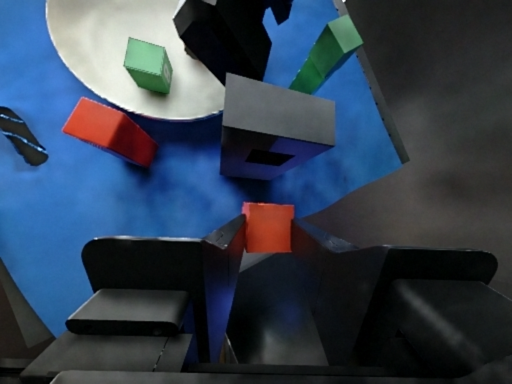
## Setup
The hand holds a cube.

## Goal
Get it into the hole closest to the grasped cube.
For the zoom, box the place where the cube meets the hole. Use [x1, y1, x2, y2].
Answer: [180, 120, 350, 290]
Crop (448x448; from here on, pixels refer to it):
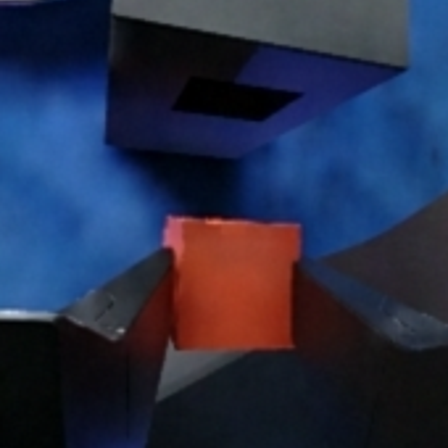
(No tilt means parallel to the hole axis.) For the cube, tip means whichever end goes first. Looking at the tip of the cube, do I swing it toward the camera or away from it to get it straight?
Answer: Away
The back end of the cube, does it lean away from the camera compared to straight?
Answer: Yes
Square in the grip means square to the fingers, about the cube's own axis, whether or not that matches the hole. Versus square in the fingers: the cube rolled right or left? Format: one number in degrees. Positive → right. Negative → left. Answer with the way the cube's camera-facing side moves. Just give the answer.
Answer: 12
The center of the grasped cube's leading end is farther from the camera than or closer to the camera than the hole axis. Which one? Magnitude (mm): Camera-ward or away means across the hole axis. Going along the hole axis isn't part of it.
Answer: Can't tell exactly from this view: probably between 5 mm closer and 5 mm farther. A closer look or another angle would help.
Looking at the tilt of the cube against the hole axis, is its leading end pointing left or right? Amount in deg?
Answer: right, 1 degree
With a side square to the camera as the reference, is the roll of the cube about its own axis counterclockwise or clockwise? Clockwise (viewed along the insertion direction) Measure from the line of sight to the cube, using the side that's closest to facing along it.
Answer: clockwise
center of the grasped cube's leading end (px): (227, 220)
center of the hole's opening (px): (231, 102)
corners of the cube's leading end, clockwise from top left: (166, 216), (259, 221), (301, 225), (183, 219)
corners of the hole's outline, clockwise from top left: (190, 76), (305, 93), (261, 122), (170, 110)
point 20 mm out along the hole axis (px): (228, 171)
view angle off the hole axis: 71 degrees
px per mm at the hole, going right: 3.5
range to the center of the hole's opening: 11.5 cm
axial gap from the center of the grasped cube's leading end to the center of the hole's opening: 34 mm
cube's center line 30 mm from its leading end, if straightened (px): (222, 333)
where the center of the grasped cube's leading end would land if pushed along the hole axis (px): (232, 102)
